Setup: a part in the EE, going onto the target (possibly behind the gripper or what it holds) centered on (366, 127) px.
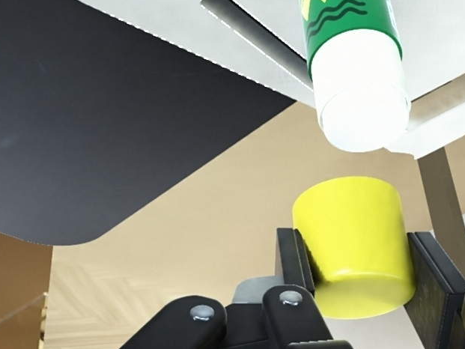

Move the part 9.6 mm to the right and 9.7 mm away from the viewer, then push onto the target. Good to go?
Not yet. That move goes the wrong way. Shift the part 9.6 mm to the right and 9.7 mm toward the viewer. Then slide it straight on.
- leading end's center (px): (345, 207)
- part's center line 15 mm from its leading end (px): (351, 252)
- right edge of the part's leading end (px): (399, 198)
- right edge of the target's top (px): (409, 119)
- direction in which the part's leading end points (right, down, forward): [-0.04, -0.87, 0.50]
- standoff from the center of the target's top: 19.6 mm
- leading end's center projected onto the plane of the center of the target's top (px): (337, 153)
